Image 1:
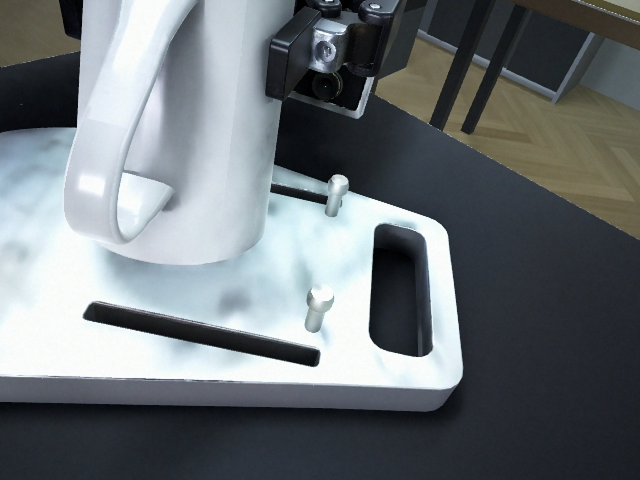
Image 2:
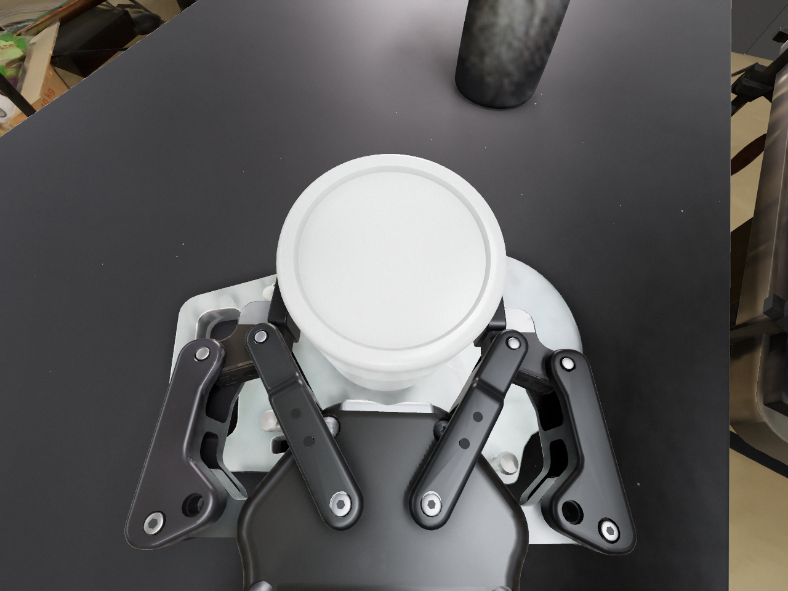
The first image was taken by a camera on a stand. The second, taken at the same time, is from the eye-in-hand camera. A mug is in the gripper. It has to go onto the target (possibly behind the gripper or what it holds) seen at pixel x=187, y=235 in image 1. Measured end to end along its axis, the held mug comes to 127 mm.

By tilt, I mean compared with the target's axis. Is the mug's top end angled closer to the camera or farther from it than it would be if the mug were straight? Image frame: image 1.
It's angled farther from the camera.
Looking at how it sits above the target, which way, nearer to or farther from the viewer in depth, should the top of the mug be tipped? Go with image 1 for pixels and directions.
Toward the viewer
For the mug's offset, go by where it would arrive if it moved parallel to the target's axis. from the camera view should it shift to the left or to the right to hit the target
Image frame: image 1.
to the right
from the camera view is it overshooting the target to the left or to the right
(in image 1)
to the left
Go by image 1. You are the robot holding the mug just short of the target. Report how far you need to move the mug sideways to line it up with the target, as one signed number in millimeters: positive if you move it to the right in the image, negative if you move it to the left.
+5.7 mm
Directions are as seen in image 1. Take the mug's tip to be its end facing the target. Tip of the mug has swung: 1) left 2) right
1
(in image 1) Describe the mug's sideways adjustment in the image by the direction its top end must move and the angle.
Left, 5°
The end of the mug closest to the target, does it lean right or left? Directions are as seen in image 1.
It leans left.
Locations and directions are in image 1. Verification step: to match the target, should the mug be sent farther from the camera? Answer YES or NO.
YES
